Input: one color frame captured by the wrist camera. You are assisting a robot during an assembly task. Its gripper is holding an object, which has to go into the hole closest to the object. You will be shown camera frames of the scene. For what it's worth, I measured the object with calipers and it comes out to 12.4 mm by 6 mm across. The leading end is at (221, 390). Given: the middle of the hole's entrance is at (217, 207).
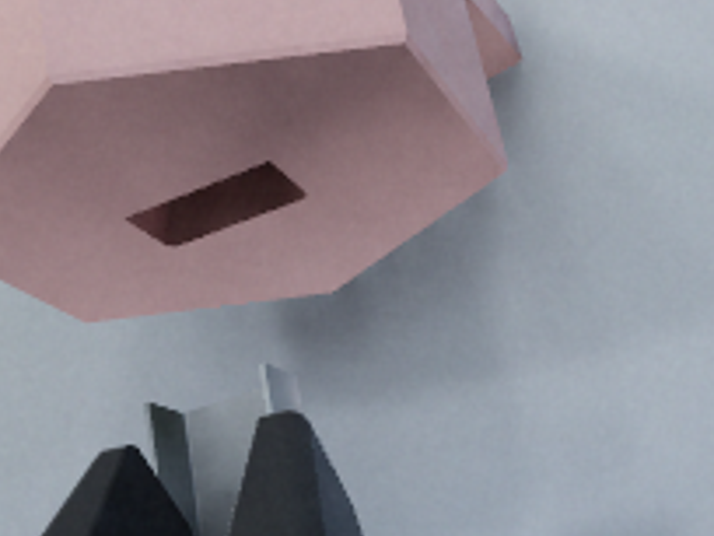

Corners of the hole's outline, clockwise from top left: (123, 218), (269, 160), (310, 196), (170, 249)
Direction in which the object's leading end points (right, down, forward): [-0.12, -0.93, 0.35]
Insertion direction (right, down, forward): [-0.13, -0.92, 0.37]
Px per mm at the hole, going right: 10.5
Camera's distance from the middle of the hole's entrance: 12.7 cm
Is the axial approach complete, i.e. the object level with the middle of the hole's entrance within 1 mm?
No
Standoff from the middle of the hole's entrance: 20.2 mm
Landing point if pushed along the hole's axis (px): (188, 186)
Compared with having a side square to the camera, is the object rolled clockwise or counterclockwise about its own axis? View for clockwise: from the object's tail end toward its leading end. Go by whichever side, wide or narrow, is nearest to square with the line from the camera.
Counterclockwise
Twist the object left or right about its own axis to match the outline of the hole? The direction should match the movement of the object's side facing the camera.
Right
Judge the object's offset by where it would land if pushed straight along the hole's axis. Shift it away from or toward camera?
Away
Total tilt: 2°
